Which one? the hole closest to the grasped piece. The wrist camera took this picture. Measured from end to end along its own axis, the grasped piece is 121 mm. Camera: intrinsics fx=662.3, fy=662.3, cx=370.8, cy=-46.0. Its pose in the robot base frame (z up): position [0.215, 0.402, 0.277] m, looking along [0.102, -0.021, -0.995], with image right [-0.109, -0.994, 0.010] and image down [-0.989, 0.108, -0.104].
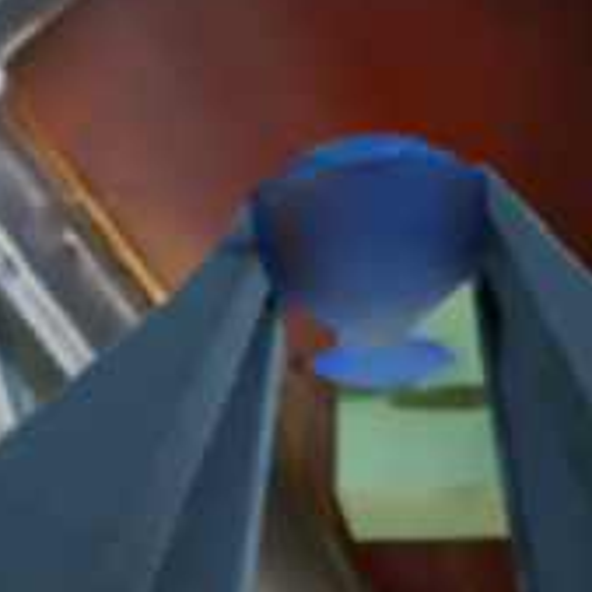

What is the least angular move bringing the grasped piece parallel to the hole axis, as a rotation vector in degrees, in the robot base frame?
[-1, 9, 1]
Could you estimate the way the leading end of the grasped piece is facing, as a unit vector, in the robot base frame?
[-0.58, 0.02, -0.81]
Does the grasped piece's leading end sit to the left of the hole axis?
Yes
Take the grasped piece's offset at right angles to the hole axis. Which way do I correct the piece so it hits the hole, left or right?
right
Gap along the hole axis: 5.2 mm
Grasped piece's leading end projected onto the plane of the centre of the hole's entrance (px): (387, 388)
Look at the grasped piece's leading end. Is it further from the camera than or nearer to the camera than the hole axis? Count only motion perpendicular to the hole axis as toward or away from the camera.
Further
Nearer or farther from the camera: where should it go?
nearer
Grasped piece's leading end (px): (386, 380)
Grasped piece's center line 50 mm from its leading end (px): (382, 331)
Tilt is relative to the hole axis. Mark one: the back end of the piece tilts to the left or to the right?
right
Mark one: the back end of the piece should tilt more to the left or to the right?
left
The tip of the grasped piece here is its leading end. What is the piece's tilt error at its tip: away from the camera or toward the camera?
The tip is off by 9° away from the camera.
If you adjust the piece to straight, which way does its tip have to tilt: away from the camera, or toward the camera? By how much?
Toward the camera, 9 degrees
